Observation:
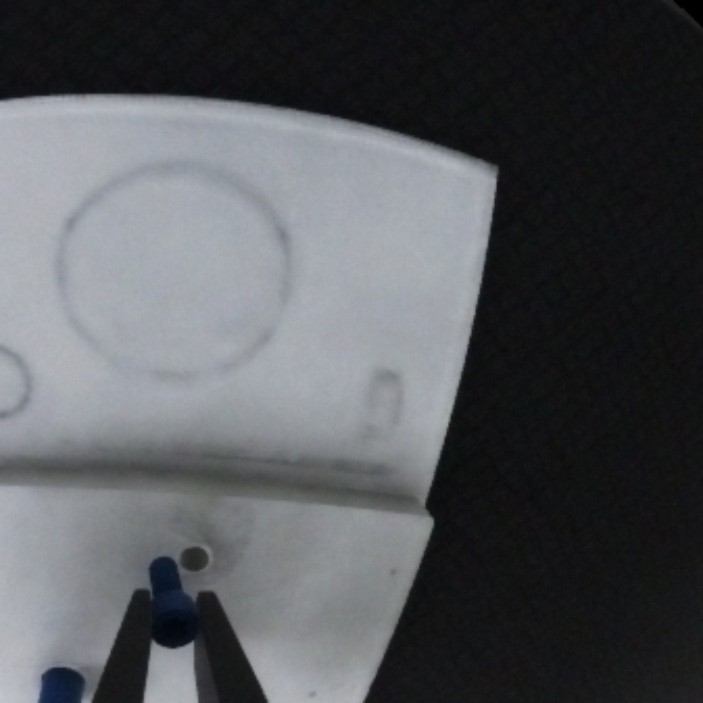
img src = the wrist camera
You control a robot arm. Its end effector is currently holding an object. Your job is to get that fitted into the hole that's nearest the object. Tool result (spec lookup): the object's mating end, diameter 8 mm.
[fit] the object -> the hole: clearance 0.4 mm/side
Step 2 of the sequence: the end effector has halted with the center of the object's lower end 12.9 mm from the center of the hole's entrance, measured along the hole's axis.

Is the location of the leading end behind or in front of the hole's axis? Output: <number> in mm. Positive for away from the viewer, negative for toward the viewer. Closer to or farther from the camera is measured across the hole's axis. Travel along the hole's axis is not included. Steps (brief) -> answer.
Leading end at [162, 567], hole at [194, 559]
Gap along the axis ≈ 12.9 mm
Pushed straight in, it lands at [163, 543]
Its miss has a component of 16.4 px toward the viewer
Scale that way ≈ 2.75 px/mm
Offset = 16.4 / 2.75 = 6.0 mm
=> -6.0

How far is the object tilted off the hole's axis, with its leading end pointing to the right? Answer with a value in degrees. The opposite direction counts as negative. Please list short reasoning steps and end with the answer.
Leading end at [162, 567]
20 mm back along its center line: [171, 610]
If it were straight, that would be at [161, 611]
The difference has a component of 9.6 px to the right
At about 3.93 px/mm, that's 9.6 / 3.93 = 2.4 mm
Its rear end leans asin(2.4 / 20) = 7° that way, so its leading end points to the left
=> -7

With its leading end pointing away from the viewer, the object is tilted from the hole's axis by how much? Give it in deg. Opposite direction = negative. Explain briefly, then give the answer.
Leading end at [162, 567]
20 mm back along its center line: [171, 610]
If it were straight, that would be at [161, 611]
The difference has a component of 1.1 px toward the viewer
At about 3.07 px/mm, that's 1.1 / 3.07 = 0.4 mm
Its rear end leans asin(0.4 / 20) = 1° that way, so its leading end points away from the viewer
=> 1
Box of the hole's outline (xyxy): [180, 547, 208, 571]
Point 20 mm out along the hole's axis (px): [196, 598]
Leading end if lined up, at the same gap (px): [195, 583]
